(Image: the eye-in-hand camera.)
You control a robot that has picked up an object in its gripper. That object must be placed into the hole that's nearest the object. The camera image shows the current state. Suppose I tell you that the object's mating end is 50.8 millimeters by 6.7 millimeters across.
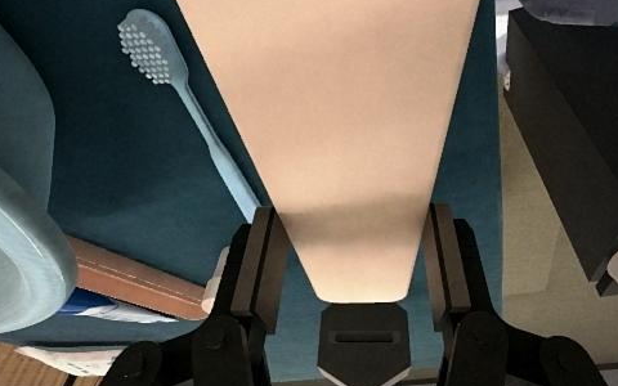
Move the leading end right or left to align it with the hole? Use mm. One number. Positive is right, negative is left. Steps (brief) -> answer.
Leading end at (362, 297), hole at (364, 337)
Gap along the axis ≈ 123.0 mm
Pushed straight in, it lands at (366, 350)
Its miss has a component of 2.6 px right
Scale that way ≈ 1.11 px/mm
Offset = 2.6 / 1.11 = 2.3 mm
=> -2.3

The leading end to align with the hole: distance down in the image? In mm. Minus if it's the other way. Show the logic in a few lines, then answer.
Leading end at (362, 297), hole at (364, 337)
Gap along the axis ≈ 123.0 mm
Pushed straight in, it lands at (366, 350)
Its miss has a component of 12.5 px down in the image
Scale that way ≈ 1.17 px/mm
Offset = 12.5 / 1.17 = 10.7 mm
=> -10.7

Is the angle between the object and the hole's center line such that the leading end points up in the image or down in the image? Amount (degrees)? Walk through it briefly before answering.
Leading end at (362, 297)
50 mm back along its center line: (358, 264)
If it were straight, that would be at (359, 257)
The difference has a component of 6.4 px down in the image
At about 1.93 px/mm, that's 6.4 / 1.93 = 3.3 mm
Its tail end leans asin(3.3 / 50) = 4° that way, so its leading end points up in the image
=> Up, 4°

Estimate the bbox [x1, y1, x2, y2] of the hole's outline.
[334, 332, 393, 342]

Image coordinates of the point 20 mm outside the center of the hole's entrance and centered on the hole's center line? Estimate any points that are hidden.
(363, 331)

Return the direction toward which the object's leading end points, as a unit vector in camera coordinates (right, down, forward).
[0.03, 0.54, 0.84]

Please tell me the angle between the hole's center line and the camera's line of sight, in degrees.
15°

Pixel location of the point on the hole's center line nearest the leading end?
(358, 280)
